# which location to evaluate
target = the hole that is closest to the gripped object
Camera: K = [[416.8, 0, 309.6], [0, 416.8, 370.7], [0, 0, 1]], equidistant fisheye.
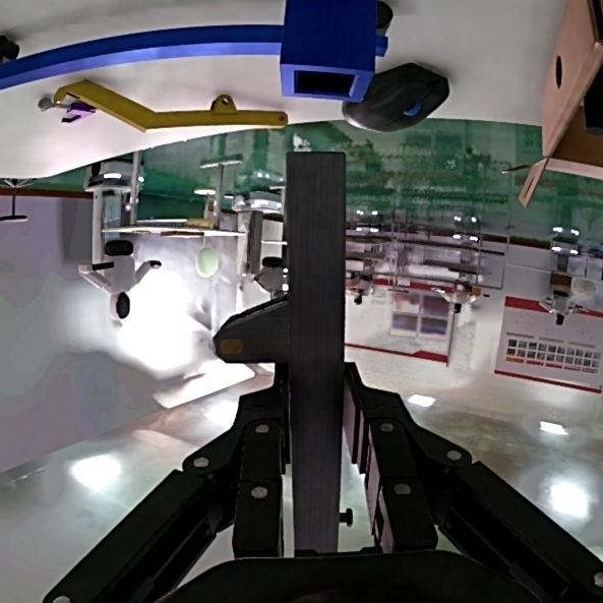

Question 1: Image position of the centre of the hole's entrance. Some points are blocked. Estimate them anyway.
(324, 84)

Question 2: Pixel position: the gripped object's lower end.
(314, 156)

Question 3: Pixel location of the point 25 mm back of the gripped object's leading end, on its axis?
(315, 224)

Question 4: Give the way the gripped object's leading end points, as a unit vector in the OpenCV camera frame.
[0.00, -0.95, -0.33]

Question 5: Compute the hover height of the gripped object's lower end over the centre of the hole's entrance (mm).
30 mm

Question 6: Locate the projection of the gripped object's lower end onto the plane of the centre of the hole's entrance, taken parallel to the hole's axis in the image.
(319, 81)

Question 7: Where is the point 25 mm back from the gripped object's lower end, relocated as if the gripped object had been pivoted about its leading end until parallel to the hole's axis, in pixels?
(310, 223)

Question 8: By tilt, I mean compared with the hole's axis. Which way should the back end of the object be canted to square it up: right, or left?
It should be canted left.

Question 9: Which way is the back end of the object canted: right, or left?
It's canted right.

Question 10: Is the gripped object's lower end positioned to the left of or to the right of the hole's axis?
Left

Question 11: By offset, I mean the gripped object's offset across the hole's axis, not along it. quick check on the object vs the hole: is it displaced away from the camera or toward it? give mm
toward the camera, 2 mm

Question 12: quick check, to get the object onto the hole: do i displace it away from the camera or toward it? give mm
away from the camera, 2 mm

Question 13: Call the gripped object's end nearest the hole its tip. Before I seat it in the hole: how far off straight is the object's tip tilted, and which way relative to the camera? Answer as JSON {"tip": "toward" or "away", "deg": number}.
{"tip": "toward", "deg": 3}

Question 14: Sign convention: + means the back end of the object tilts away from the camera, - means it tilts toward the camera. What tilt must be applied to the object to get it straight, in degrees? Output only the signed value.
-3
